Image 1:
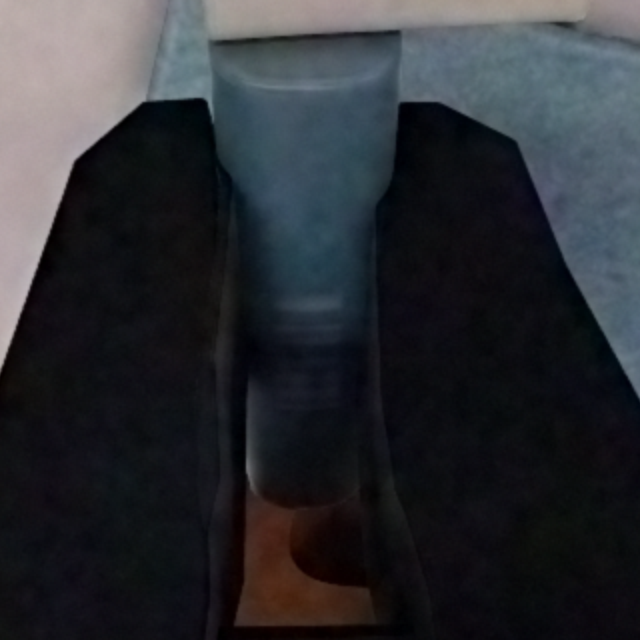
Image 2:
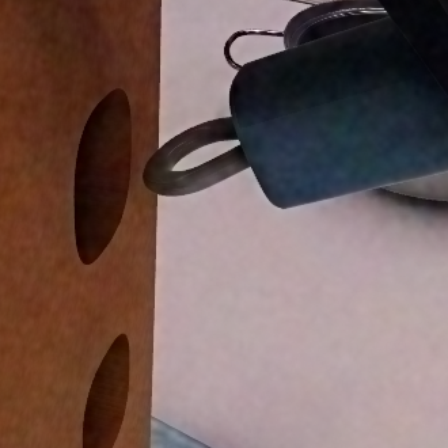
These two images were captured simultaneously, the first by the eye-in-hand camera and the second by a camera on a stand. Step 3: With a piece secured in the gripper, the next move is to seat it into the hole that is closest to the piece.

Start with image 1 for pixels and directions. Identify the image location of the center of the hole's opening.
(357, 535)
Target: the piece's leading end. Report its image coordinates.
(305, 505)
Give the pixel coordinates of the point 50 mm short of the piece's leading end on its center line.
(304, 214)
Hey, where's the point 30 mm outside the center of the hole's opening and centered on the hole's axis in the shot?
(363, 299)
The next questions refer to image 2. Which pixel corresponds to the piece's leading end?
(146, 170)
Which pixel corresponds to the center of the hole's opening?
(104, 176)
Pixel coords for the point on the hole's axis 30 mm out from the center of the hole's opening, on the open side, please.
(419, 231)
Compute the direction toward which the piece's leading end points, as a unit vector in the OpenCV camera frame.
[-0.83, 0.17, 0.52]
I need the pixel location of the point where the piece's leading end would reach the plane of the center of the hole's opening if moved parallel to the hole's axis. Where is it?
(125, 166)
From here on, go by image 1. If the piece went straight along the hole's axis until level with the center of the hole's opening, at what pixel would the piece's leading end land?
(305, 521)
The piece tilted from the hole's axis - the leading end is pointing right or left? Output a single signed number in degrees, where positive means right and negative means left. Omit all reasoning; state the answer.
0
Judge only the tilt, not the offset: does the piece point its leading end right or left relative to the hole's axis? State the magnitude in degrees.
0°
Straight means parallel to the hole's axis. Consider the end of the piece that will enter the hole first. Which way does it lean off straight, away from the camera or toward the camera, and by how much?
Away from the camera, 26°
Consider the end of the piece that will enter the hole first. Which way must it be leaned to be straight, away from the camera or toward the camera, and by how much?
Toward the camera, 26°
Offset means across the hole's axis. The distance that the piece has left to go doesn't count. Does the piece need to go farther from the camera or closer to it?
Closer to the camera, by 2.1 mm.
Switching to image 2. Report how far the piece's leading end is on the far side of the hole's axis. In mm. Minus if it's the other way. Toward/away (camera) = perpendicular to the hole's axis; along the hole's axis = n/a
6.4
